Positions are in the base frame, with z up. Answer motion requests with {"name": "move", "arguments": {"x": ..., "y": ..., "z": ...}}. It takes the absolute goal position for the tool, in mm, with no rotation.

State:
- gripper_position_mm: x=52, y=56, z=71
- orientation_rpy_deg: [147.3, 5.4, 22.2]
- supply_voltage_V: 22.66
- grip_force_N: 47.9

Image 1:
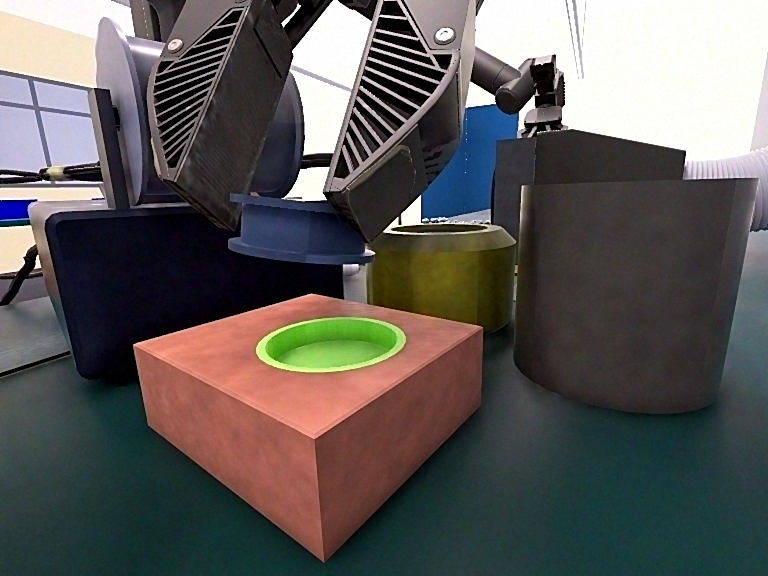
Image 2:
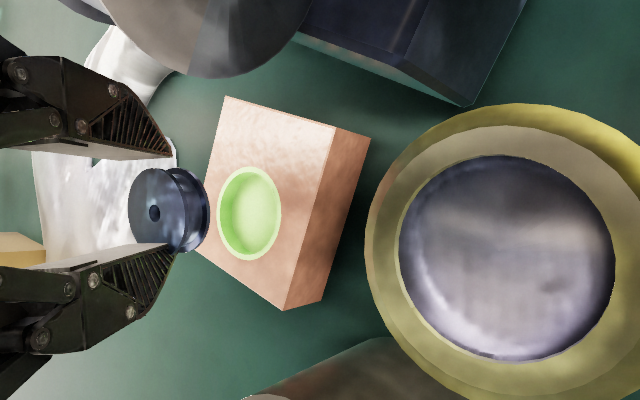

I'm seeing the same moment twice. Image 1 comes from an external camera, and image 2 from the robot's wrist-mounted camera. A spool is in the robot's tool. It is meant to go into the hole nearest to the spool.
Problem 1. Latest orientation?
[147.3, 5.4, 22.2]
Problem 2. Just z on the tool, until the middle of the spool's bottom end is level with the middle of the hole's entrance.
{"name": "move", "arguments": {"x": 52, "y": 56, "z": 40}}
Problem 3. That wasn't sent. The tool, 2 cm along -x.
{"name": "move", "arguments": {"x": 32, "y": 56, "z": 71}}
